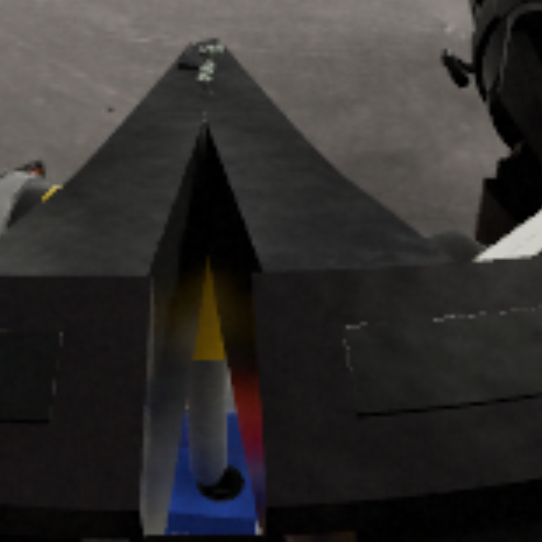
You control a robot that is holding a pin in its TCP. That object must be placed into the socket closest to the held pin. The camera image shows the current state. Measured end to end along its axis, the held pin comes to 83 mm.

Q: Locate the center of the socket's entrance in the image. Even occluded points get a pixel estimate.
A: [220, 483]
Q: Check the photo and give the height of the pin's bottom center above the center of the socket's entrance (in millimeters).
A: 1.0
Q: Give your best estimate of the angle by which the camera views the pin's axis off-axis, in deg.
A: 28.7
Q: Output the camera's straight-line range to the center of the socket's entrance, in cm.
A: 18.9 cm
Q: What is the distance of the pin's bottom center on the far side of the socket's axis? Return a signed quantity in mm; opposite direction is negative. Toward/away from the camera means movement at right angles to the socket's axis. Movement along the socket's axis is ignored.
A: +0.8
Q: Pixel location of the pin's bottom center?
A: [208, 477]
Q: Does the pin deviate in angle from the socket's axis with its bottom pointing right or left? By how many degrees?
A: 0.8 deg left
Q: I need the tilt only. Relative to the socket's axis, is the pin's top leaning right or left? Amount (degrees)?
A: 0.8 deg right
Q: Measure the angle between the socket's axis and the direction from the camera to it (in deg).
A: 32.2
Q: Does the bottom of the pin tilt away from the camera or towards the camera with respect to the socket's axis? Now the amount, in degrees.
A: 3.8 deg away
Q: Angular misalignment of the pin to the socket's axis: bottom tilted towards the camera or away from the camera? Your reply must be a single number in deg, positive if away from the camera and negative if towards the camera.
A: +3.8
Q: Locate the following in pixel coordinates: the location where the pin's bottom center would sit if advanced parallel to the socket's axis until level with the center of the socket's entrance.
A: [208, 480]
